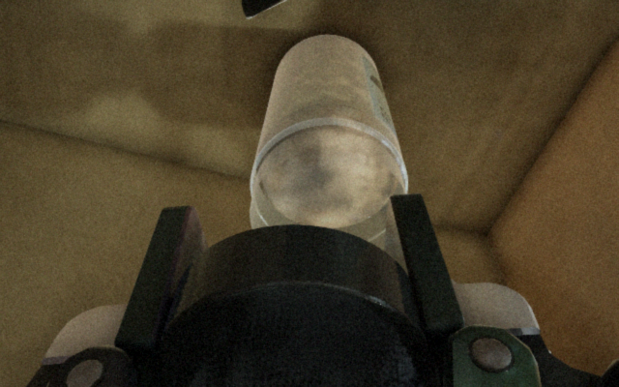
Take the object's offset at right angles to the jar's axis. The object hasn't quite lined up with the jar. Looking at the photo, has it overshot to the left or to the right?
It has overshot to the left.

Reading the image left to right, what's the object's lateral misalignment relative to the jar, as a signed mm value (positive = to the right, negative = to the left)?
-7.0 mm

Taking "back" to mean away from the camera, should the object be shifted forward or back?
back

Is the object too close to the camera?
Yes.

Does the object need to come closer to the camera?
No.
